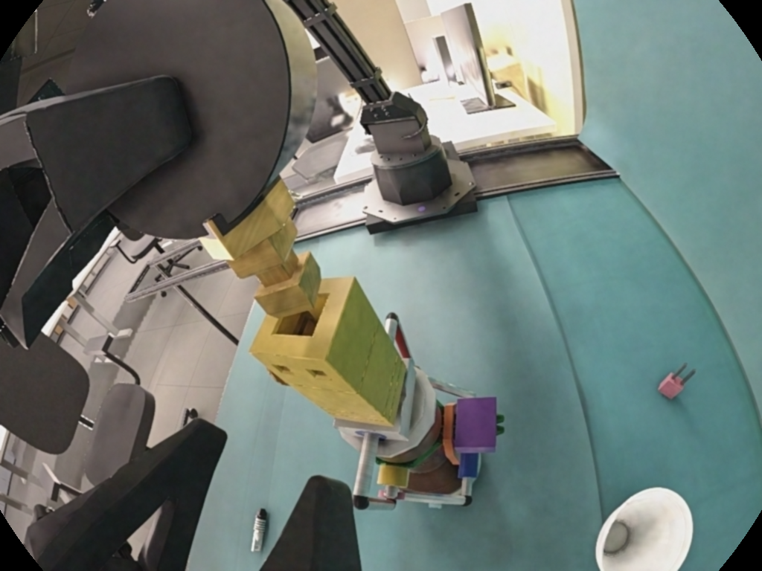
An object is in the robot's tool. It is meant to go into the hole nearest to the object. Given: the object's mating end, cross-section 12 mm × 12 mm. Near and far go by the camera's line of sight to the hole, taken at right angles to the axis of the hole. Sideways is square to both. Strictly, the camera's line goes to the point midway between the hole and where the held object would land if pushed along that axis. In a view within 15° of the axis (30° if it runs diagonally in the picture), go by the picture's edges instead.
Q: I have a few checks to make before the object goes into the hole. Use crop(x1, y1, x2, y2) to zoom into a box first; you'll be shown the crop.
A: crop(120, 50, 440, 370)
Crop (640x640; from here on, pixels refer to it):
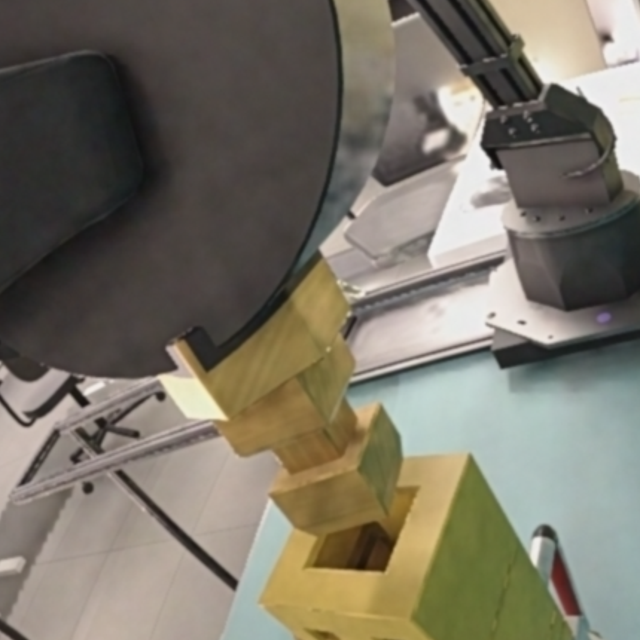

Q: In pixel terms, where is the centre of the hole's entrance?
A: [360, 528]

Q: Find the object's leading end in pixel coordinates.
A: [360, 498]

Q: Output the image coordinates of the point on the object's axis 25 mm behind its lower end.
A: [241, 321]

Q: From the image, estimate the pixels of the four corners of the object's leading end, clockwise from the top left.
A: [333, 480], [408, 456], [392, 520], [311, 542]

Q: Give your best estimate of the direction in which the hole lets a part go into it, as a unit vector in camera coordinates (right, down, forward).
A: [0.32, 0.65, 0.69]

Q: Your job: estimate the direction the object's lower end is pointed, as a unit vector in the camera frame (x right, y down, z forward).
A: [0.35, 0.72, 0.59]

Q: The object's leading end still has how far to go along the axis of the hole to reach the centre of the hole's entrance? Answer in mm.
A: 9.1 mm

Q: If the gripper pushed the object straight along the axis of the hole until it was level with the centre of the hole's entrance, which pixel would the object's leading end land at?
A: [395, 542]

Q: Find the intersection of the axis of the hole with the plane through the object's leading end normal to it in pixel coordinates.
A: [325, 485]

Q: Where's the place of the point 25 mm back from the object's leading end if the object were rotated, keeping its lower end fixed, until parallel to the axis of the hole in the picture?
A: [237, 334]

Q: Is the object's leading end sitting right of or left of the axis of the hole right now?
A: right

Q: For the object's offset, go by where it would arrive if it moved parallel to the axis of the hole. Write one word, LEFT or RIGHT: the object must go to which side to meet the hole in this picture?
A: LEFT

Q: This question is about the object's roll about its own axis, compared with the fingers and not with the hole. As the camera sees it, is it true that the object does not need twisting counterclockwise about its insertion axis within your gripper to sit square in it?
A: Yes

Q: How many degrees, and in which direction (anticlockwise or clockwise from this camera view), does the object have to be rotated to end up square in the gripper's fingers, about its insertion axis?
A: 8°, clockwise

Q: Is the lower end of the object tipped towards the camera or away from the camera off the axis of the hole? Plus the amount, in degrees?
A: 7 deg towards

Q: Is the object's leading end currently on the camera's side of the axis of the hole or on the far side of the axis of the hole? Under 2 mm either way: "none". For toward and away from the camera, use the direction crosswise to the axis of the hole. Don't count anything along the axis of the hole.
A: camera's side

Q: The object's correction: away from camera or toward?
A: Away from the camera.

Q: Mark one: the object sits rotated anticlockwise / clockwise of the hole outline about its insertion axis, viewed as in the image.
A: anticlockwise

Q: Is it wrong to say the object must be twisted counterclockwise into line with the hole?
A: Yes

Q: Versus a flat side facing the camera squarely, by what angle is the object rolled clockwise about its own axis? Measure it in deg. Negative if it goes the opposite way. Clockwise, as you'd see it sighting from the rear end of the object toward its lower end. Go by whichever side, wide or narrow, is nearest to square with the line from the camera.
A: 34

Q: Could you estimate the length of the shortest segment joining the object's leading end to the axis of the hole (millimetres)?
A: 7.1
